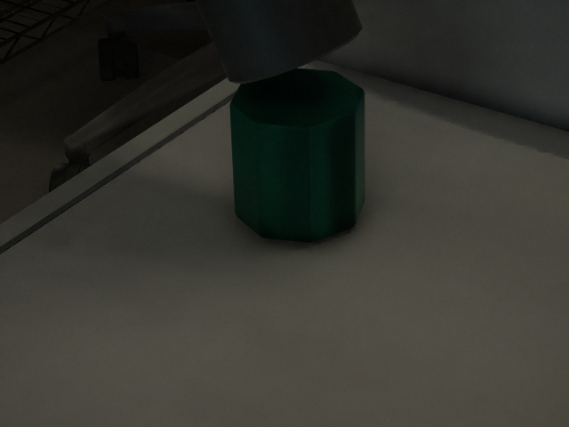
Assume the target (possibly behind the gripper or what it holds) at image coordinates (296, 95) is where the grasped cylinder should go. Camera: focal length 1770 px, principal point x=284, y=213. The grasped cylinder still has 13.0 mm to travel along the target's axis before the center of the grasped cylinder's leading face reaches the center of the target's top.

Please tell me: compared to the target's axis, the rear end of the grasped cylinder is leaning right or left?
left

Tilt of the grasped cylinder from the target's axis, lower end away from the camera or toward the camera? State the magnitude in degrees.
toward, 16 degrees

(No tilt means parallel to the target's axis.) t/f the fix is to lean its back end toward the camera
true
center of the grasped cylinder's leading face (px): x=296, y=56
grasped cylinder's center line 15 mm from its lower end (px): x=277, y=9
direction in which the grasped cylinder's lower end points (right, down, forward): [0.37, 0.90, 0.24]
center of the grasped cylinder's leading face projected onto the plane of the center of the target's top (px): x=297, y=94
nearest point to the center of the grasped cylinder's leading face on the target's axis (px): x=295, y=56
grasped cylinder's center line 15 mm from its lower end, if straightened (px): x=295, y=10
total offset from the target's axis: 0.0002 m
